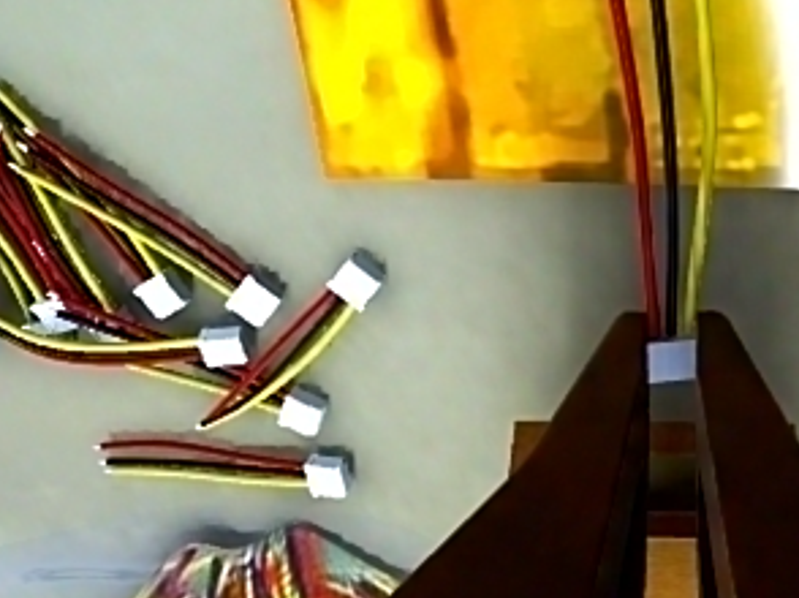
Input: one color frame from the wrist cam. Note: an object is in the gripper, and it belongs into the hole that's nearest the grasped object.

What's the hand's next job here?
Swing the object's rear end 9° toward the camera, pivoting on its leading end. Twist it 7° clockwise, as seen from its rear end. Shift the object 5 mm toward the camera. Then slide it straight in.
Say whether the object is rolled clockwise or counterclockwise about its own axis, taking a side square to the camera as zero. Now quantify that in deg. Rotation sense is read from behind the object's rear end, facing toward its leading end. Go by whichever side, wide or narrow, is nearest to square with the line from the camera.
counterclockwise, 9°
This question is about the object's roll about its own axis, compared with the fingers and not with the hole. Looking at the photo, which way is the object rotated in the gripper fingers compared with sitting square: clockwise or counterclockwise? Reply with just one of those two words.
counterclockwise
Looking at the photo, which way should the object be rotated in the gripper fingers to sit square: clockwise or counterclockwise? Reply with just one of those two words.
clockwise
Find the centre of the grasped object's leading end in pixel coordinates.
[670, 373]
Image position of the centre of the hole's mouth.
[663, 483]
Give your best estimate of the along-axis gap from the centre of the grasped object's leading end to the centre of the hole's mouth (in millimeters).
15 mm
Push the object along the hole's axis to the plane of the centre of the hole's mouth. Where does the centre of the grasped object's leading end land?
[665, 443]
